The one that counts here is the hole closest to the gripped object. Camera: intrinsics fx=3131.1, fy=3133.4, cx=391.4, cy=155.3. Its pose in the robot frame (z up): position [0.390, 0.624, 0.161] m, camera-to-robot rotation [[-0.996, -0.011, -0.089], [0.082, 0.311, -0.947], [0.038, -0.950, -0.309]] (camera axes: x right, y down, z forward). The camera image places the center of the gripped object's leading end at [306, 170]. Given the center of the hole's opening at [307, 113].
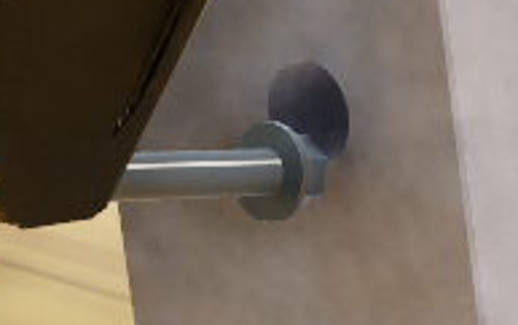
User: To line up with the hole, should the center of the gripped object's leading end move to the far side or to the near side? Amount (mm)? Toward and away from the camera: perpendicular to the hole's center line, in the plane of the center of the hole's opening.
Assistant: 0 mm
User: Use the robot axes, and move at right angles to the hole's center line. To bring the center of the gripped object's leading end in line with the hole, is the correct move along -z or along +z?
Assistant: +z
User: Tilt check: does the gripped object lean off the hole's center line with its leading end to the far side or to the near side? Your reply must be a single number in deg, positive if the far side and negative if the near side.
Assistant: 2
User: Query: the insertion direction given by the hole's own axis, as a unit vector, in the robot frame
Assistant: [-0.72, -0.70, 0.00]
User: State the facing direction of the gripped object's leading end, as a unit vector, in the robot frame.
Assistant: [-0.73, -0.65, -0.18]
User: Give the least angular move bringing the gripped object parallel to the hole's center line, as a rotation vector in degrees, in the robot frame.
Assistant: [-7, 8, 3]
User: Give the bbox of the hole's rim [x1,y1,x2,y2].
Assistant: [267, 59, 349, 167]
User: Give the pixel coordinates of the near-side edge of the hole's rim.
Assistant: [346, 101]
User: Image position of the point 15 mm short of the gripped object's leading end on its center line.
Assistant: [204, 174]
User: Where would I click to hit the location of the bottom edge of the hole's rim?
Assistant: [324, 167]
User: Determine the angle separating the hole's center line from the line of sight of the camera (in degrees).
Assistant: 45
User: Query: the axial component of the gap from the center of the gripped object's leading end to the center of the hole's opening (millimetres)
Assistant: 3
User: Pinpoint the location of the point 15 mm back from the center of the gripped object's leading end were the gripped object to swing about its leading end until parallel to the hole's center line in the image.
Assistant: [206, 202]
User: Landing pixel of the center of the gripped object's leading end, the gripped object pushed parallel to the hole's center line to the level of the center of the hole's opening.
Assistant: [325, 164]
